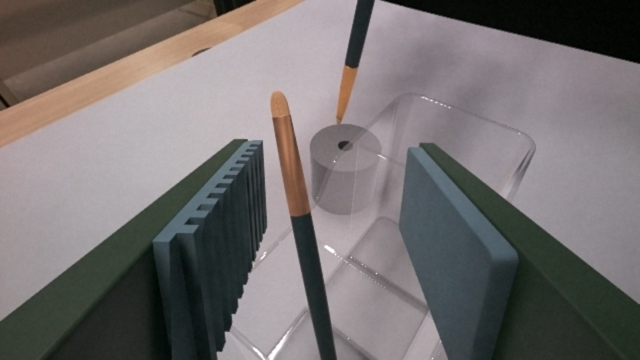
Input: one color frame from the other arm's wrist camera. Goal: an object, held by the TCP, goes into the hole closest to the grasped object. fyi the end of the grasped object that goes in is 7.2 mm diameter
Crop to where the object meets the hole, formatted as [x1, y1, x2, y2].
[280, 80, 380, 180]
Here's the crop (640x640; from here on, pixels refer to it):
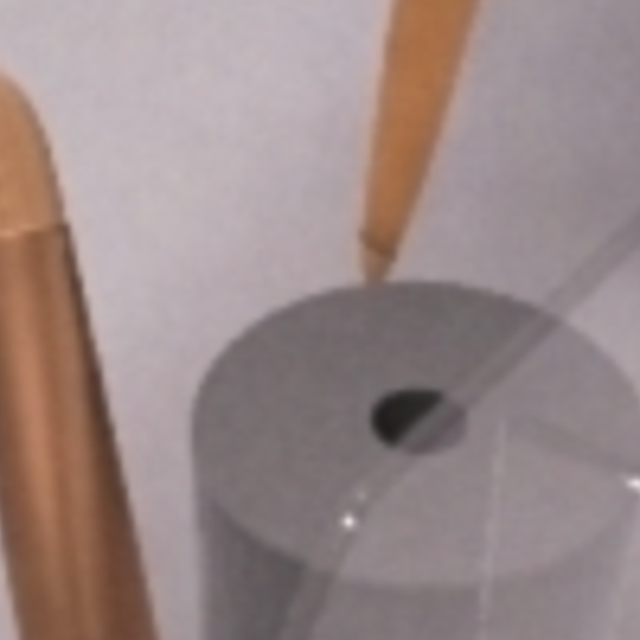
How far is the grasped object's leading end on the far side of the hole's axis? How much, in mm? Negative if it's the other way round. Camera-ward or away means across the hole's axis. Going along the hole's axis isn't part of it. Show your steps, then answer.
Lower end at (369, 290), hole at (419, 420)
Gap along the axis ≈ 17.6 mm
Pushed straight in, it lands at (362, 428)
Its miss has a component of 11.5 px nearer to the camera
Scale that way ≈ 6.59 px/mm
Offset = 11.5 / 6.59 = 1.7 mm
So: -1.7
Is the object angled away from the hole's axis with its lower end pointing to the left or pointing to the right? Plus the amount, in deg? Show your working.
Lower end at (369, 290)
30 mm back along its center line: (429, 26)
If it were straight, that would be at (385, 8)
The difference has a component of 45.4 px to the right
At about 11.86 px/mm, that's 45.4 / 11.86 = 3.8 mm
Its back end leans asin(3.8 / 30) = 7° that way, so its lower end points to the left
So: left, 7°
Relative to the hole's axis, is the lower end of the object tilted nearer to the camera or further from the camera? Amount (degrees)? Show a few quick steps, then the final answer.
If it were straight, the object would be seen about 52° from end-on
It's seen about 48° from end-on
Its back end leans 52 - 48 = 4° nearer to the camera, so its lower end points further from the camera
So: further, 4°
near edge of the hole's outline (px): (417, 454)
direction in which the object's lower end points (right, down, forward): [-0.13, 0.61, 0.78]
